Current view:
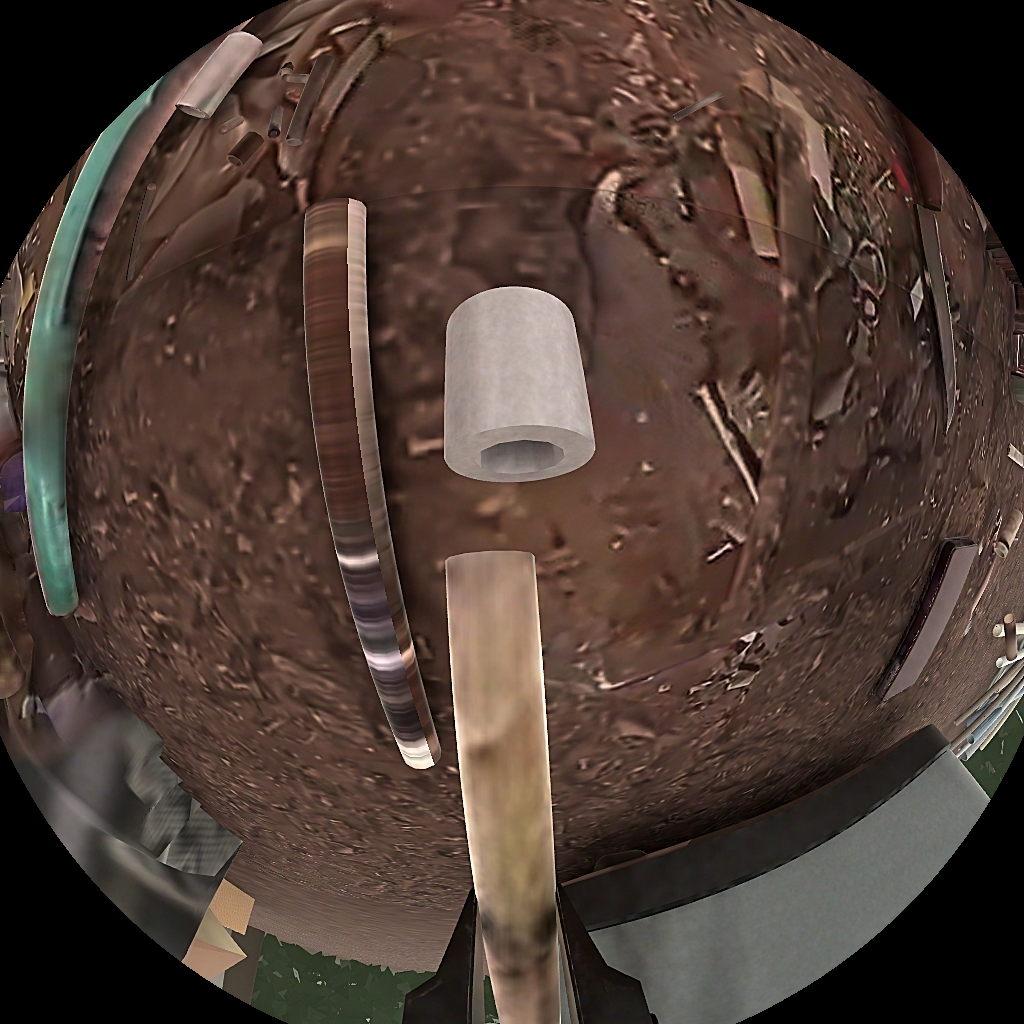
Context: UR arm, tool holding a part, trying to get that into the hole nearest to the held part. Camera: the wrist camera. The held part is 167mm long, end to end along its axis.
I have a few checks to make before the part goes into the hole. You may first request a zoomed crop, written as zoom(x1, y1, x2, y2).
zoom(350, 370, 820, 840)
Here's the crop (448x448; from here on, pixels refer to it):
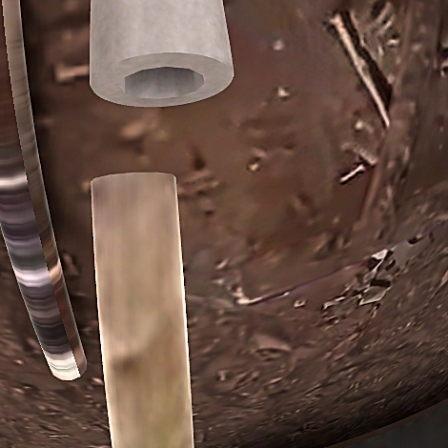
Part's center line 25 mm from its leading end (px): (140,295)
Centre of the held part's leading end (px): (133,179)
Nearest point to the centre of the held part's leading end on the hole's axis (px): (168,177)

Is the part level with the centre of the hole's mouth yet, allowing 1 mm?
No

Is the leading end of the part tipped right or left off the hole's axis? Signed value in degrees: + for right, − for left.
0
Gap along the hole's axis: 21.3 mm
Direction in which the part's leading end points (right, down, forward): [-0.07, -0.96, 0.27]
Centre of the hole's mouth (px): (162,84)
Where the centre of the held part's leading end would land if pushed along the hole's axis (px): (129,87)

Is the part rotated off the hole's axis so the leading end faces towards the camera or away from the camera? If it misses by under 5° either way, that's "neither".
neither
